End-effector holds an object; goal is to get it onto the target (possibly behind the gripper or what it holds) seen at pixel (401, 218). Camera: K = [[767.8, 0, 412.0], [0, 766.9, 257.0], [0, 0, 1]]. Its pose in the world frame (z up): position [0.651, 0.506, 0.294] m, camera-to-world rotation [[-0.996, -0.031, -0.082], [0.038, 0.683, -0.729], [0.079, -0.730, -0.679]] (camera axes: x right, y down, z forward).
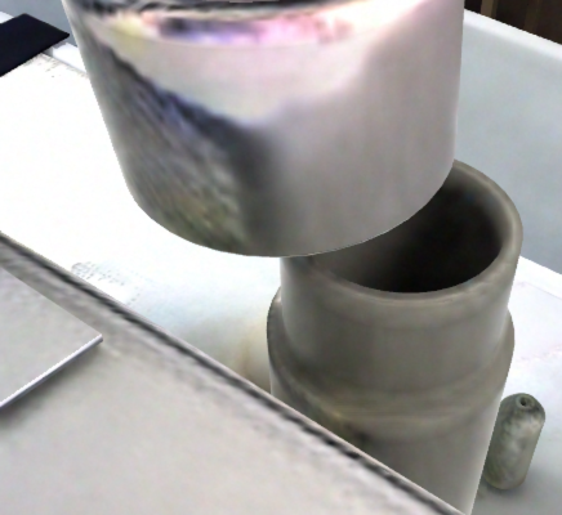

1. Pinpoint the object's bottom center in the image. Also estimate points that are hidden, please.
[292, 141]

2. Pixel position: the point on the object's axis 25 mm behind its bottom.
[276, 24]

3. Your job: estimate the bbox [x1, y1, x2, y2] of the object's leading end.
[123, 54, 455, 258]

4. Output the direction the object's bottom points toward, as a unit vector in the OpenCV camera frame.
[-0.01, 0.69, 0.72]

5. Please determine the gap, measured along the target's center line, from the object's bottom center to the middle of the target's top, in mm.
21.3 mm

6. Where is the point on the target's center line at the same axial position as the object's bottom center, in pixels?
[408, 136]

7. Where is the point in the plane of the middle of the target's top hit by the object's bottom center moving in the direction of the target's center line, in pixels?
[294, 224]

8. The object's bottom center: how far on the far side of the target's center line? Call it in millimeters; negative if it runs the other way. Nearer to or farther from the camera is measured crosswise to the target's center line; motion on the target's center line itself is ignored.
-3.4

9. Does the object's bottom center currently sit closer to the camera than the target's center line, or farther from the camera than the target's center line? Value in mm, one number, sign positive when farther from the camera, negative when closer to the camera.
-3.4

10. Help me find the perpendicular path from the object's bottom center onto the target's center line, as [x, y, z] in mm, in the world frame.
[-22.8, -3.5, 0.0]

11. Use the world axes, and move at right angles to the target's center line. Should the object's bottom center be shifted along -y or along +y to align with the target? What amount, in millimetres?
-y, 3.5 mm

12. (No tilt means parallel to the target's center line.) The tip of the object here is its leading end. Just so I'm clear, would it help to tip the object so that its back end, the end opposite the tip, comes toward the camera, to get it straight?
No

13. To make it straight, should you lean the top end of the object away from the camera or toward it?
away

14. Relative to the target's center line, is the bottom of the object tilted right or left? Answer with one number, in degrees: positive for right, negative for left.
4

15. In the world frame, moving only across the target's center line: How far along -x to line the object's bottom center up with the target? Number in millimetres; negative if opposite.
22.8

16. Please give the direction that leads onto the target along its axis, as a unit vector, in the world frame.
[0.00, 0.00, -1.00]

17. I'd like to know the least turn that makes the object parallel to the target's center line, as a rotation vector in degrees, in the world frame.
[3, -4, 0]
